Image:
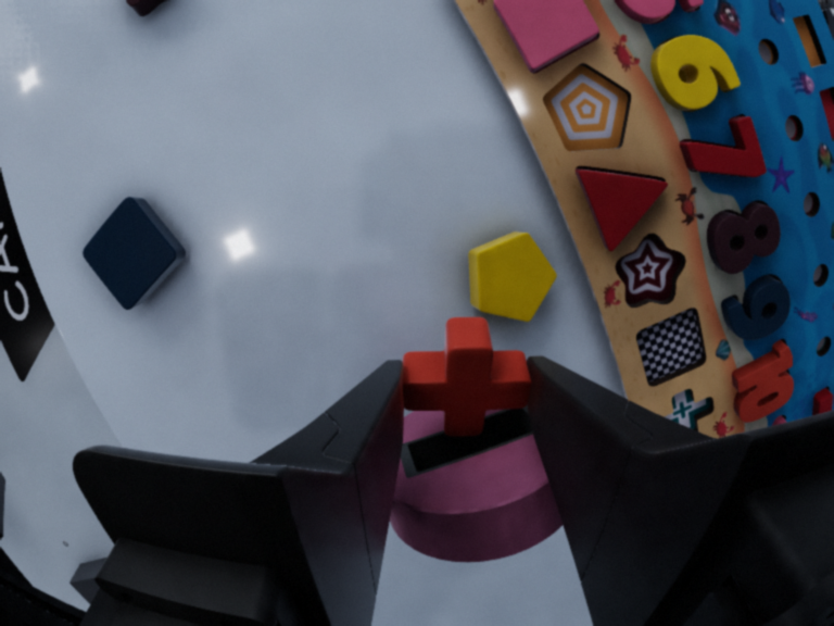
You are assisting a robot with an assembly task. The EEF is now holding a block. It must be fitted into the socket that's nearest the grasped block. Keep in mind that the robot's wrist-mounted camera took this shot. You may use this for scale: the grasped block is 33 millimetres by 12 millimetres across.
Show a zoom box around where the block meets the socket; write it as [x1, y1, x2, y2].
[360, 300, 620, 560]
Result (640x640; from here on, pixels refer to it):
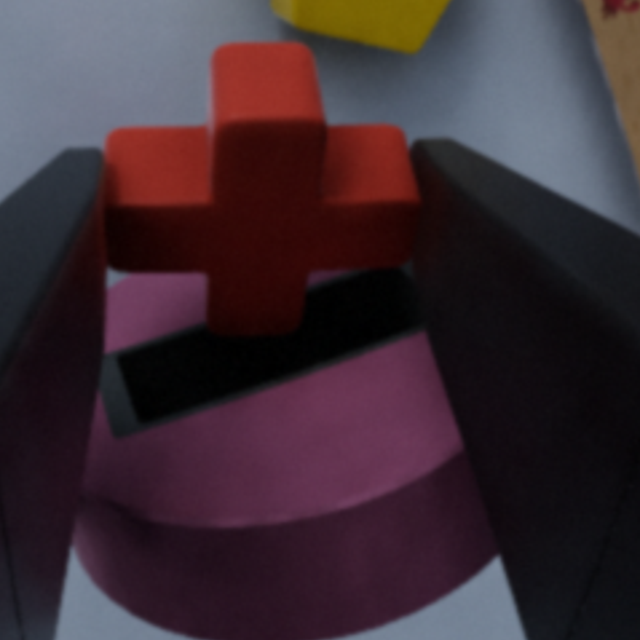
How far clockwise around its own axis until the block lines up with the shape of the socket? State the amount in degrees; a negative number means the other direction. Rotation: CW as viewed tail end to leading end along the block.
-15
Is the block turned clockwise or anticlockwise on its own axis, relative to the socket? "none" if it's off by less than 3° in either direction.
Clockwise
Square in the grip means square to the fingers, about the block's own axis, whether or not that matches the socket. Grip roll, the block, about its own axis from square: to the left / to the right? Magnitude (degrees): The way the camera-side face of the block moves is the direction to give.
1° left
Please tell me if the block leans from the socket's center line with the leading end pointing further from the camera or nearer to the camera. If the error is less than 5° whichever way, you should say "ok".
Further
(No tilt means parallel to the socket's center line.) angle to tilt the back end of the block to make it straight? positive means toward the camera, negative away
-21°
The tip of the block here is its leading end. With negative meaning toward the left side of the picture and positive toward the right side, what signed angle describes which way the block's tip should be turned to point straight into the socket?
+12°
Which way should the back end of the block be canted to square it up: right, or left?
It should be canted left.
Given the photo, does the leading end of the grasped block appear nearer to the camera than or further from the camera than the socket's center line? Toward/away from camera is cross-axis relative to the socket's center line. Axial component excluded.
Further
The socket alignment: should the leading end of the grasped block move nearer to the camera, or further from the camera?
Nearer
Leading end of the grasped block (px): (250, 297)
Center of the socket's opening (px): (276, 338)
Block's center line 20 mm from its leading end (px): (260, 174)
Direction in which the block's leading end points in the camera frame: [0.02, 0.81, 0.59]
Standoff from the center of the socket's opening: 3.8 mm
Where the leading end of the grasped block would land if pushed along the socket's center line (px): (256, 324)
